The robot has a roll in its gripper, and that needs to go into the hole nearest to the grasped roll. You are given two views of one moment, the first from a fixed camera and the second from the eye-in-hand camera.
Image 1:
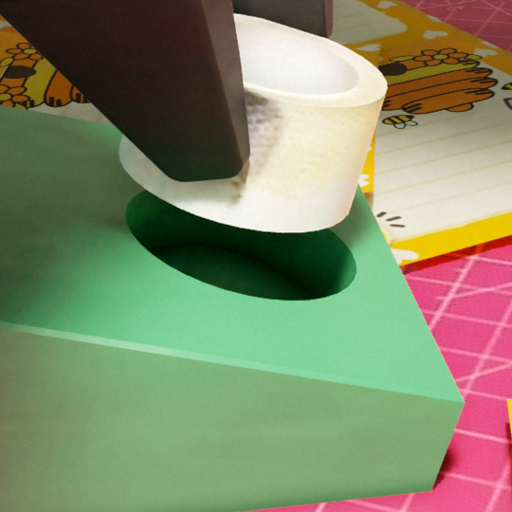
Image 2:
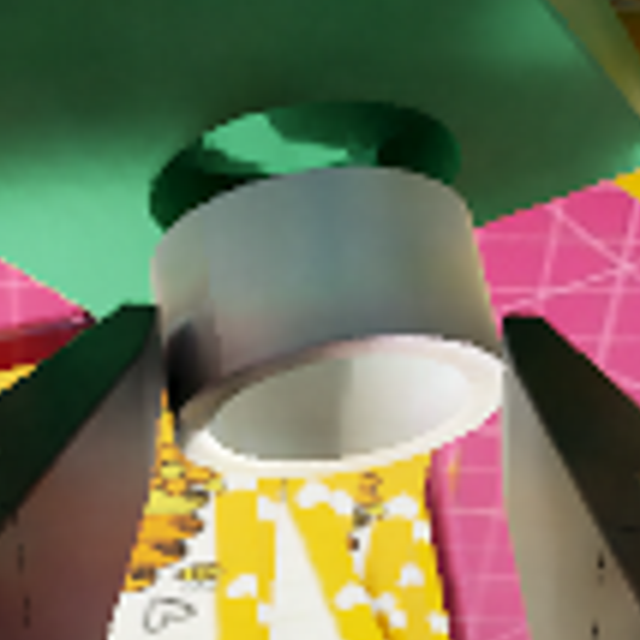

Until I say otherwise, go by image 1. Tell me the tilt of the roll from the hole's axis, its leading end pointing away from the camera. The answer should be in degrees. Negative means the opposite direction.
0
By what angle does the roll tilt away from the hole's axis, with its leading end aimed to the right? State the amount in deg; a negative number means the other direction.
+1
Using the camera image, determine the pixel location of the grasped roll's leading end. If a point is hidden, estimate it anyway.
[234, 174]
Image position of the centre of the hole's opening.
[241, 238]
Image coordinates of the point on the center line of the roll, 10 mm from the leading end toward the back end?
[251, 112]
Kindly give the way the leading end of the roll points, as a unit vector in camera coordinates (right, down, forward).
[-0.20, 0.89, 0.41]
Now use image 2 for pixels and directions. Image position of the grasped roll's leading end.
[310, 248]
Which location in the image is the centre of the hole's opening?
[304, 184]
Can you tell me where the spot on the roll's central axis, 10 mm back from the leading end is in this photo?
[326, 334]
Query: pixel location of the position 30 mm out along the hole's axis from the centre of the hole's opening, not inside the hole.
[352, 438]
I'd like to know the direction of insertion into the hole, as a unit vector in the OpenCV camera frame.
[-0.13, -0.83, 0.54]
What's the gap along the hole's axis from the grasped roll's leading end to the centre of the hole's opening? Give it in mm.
10 mm
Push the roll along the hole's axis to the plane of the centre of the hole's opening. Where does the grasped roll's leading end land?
[296, 171]
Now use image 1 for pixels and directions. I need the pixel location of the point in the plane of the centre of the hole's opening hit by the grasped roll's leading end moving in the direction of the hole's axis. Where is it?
[218, 232]
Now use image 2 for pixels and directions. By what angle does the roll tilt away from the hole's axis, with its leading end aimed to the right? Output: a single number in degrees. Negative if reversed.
0
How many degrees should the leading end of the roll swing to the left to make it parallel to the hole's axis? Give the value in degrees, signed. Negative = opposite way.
0
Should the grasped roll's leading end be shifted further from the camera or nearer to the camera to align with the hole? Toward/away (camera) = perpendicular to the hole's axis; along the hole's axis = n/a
Further
